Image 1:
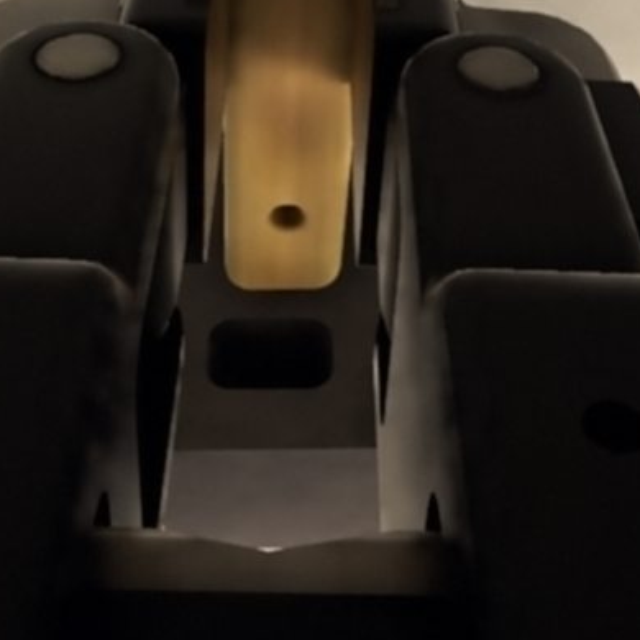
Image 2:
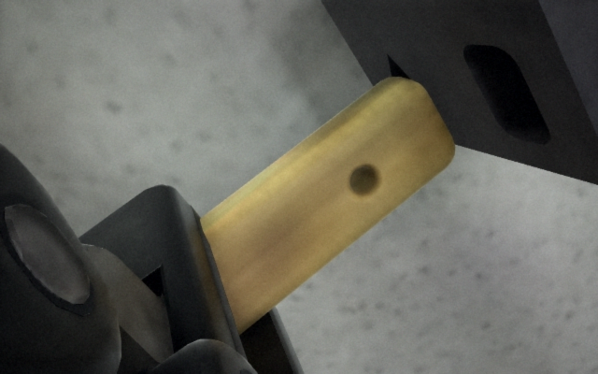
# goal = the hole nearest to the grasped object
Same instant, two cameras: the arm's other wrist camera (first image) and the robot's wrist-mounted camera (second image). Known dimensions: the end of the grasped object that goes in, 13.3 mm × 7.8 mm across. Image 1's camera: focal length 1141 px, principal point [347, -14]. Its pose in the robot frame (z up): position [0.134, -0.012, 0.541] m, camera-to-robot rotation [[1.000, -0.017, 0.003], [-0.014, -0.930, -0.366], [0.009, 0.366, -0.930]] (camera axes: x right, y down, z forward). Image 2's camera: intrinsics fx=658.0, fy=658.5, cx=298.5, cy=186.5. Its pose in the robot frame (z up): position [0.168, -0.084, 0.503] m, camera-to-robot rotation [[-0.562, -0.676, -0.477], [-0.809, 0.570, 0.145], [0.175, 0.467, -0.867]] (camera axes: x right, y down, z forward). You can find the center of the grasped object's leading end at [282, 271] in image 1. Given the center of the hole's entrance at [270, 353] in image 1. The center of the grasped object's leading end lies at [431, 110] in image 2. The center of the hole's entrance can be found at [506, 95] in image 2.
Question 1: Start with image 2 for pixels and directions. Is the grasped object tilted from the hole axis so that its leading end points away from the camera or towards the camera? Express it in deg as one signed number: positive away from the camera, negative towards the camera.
-4
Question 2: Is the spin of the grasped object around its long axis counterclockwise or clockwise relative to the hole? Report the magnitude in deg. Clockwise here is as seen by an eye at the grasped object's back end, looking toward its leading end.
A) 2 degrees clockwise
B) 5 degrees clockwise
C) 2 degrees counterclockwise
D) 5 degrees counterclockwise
C
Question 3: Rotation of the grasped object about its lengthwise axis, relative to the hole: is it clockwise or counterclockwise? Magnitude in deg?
Counterclockwise, 2 degrees
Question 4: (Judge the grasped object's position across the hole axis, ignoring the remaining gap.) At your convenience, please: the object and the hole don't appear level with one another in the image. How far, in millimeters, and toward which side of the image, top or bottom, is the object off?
Toward the top, 4.7 mm
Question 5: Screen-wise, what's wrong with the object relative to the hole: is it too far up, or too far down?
It's too far up on the screen.
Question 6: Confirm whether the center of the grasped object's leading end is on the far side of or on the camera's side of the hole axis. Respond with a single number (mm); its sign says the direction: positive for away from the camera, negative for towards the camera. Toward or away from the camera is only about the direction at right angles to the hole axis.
5.3
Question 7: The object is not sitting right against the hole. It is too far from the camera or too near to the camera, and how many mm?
Too far from the camera, by 5.3 mm.
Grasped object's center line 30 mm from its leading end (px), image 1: [291, 70]
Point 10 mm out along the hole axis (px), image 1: [270, 303]
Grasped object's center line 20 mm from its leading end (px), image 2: [305, 209]
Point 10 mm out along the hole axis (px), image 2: [447, 150]
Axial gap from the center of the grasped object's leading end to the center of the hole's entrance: 5.9 mm
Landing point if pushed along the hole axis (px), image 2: [464, 81]
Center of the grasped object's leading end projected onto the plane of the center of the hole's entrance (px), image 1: [281, 300]
